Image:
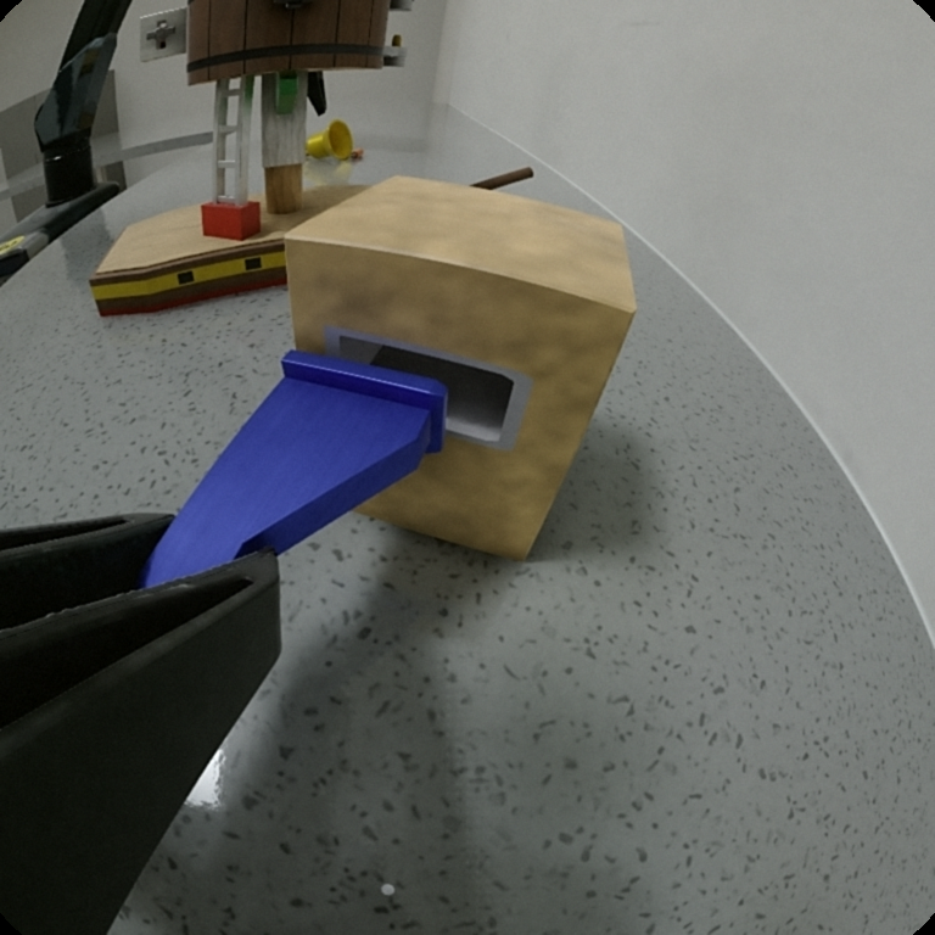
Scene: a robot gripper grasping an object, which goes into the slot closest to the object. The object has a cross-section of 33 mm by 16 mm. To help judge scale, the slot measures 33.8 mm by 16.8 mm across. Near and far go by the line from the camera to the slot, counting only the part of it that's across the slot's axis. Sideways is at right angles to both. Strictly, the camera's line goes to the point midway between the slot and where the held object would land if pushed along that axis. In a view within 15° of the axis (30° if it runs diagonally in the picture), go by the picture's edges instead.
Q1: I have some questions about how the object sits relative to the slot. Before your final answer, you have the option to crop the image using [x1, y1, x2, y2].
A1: [110, 190, 570, 650]
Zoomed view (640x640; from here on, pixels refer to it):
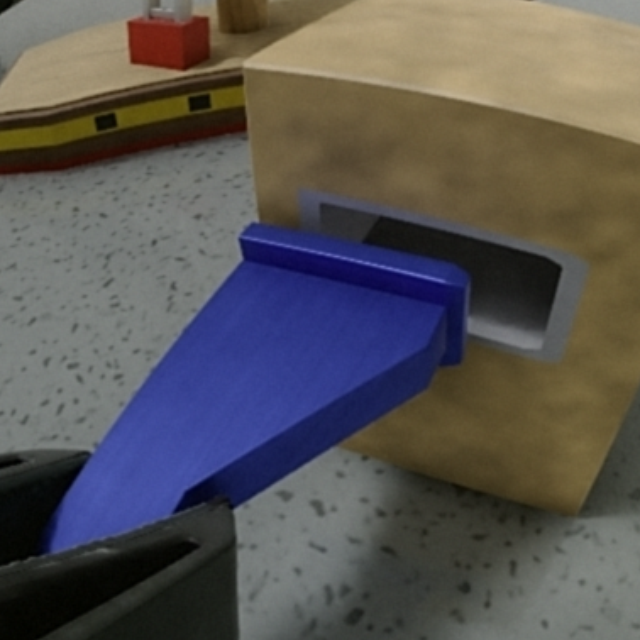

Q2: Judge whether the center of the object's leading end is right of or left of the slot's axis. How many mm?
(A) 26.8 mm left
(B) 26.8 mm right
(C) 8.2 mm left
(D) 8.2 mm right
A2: C

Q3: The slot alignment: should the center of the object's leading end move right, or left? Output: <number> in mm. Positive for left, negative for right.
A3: -8.2

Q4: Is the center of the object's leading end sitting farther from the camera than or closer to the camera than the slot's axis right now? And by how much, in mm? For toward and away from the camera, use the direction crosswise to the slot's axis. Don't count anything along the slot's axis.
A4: 6.4 mm farther

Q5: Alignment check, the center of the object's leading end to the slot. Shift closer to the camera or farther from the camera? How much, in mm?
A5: 6.4 mm closer

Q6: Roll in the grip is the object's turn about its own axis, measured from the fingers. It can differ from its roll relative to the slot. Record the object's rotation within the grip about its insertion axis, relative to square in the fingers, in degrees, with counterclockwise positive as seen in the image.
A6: -7°

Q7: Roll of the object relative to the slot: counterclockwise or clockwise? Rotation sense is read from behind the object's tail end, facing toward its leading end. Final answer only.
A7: Counterclockwise

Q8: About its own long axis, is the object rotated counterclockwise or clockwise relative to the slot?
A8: Counterclockwise

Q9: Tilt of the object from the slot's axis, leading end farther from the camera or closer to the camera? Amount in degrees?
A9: 1 degree closer

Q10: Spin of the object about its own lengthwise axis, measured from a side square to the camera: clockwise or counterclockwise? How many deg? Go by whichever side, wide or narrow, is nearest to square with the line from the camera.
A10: 29 degrees counterclockwise
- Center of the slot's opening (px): (432, 278)
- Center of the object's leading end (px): (358, 286)
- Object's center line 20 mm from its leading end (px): (292, 389)
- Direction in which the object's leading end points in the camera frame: [0.26, -0.72, 0.64]
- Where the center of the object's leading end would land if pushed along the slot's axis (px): (365, 276)
